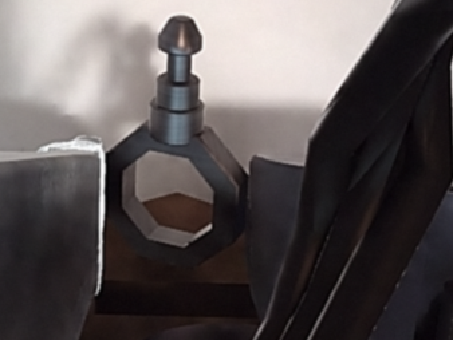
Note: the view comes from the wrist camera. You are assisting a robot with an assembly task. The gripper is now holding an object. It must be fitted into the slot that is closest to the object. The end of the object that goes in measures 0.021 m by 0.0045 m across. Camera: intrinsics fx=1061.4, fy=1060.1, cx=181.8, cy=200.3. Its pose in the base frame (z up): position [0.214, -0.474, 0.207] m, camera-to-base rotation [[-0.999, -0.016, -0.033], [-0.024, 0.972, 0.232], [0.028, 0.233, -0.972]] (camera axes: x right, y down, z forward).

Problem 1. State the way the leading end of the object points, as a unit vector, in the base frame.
[0.02, 0.97, -0.23]
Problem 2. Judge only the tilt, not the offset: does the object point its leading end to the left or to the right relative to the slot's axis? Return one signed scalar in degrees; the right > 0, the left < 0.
0.0
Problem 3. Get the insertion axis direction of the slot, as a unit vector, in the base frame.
[0.01, 0.94, -0.33]
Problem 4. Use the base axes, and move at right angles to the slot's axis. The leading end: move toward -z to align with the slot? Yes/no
No
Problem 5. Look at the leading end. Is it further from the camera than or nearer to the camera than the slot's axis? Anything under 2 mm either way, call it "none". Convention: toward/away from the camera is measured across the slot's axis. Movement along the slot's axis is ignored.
Further
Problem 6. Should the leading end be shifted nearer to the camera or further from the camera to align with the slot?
Nearer
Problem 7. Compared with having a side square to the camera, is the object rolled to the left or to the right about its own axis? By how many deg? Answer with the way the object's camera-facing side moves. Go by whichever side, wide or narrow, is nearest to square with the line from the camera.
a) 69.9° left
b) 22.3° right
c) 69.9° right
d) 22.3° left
d
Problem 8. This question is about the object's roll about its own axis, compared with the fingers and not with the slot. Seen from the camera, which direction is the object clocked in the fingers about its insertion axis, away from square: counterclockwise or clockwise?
clockwise
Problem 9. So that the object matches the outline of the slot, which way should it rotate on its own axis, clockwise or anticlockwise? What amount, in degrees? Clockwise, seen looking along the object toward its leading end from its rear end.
Anticlockwise, 24.0°
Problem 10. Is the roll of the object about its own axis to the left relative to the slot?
Yes
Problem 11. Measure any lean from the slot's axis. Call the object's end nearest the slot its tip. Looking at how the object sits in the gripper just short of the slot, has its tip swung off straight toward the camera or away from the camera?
Its tip has swung 6.1° toward the camera.
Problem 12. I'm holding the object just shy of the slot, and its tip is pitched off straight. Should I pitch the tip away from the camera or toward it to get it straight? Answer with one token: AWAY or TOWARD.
AWAY
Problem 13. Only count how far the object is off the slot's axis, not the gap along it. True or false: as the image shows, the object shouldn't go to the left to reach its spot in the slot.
True
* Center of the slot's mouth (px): (178, 298)
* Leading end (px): (170, 257)
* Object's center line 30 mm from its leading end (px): (179, 64)
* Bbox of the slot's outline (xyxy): [91, 279, 266, 318]
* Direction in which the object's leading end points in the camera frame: [-0.05, 0.89, 0.45]
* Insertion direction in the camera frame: [-0.04, 0.84, 0.54]
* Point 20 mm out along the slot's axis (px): (185, 179)
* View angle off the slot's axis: 52.0°
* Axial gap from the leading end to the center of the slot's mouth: 2.1 mm
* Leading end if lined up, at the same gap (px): (179, 287)
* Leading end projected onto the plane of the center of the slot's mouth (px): (169, 268)
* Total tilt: 6.1°
